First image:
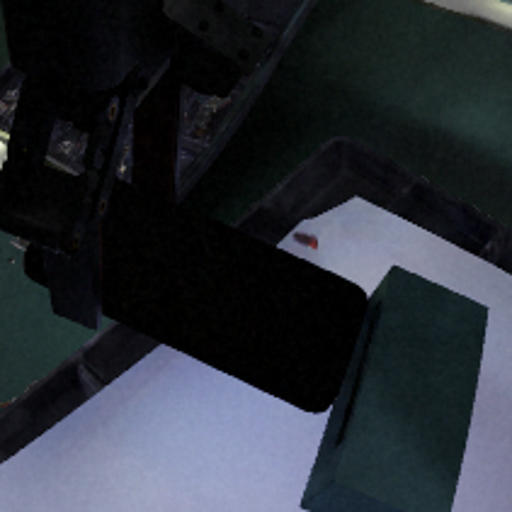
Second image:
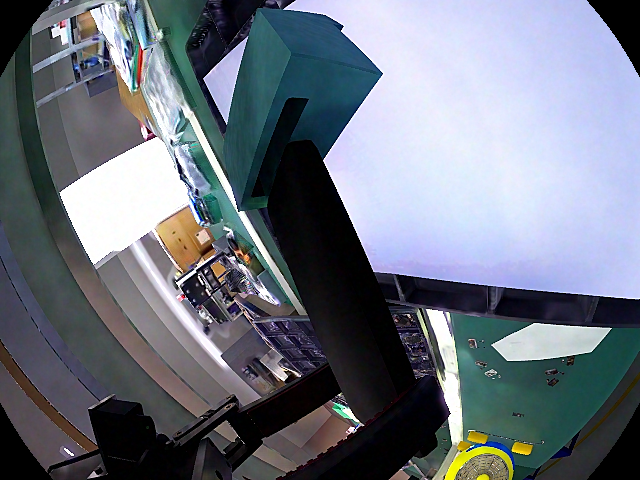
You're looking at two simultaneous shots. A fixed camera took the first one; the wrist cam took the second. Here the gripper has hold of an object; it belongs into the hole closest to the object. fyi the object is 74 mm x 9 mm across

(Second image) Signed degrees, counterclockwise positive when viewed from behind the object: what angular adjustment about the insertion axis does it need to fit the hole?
-7

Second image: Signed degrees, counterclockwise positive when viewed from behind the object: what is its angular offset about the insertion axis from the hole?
+7

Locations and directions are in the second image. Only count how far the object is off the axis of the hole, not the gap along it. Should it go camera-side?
Yes.

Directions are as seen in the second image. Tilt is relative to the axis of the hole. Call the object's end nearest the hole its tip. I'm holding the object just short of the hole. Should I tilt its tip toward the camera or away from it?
Away from the camera.

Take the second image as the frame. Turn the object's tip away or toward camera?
away

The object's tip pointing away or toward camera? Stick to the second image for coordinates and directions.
toward
